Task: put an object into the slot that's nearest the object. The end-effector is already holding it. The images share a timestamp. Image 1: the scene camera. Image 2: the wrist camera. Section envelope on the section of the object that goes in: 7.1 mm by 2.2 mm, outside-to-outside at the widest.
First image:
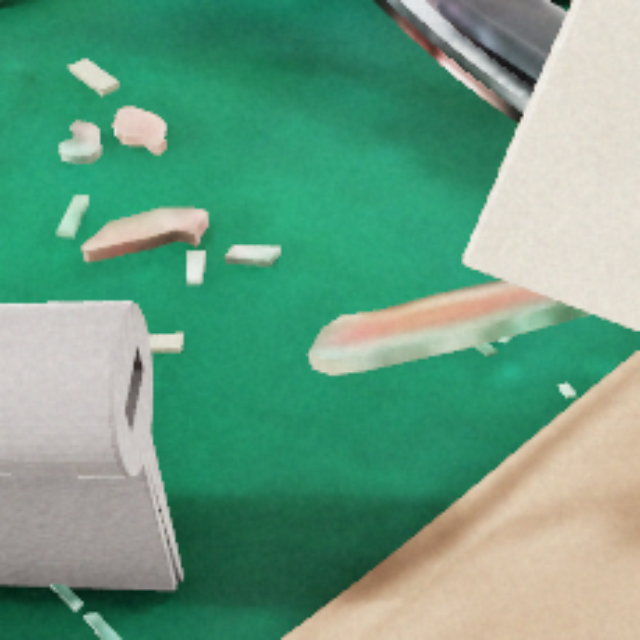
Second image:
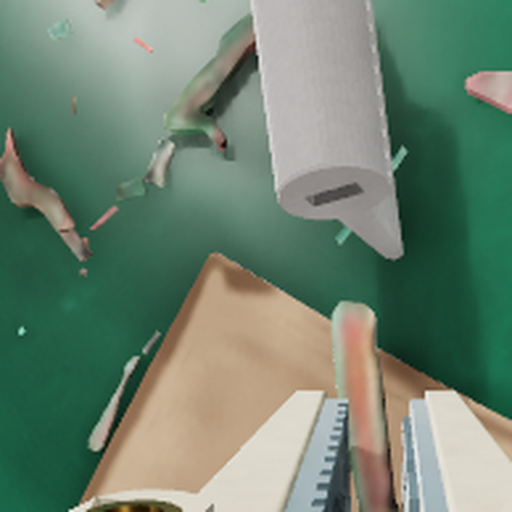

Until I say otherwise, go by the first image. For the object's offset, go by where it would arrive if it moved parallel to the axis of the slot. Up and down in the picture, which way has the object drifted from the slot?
Up
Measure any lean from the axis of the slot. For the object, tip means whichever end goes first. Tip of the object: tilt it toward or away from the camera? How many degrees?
Toward, 8°
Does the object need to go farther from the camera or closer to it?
Farther from the camera, by 1.7 mm.
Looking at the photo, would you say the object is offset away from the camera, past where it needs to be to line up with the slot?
No
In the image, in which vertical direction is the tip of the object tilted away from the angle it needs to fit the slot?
Down
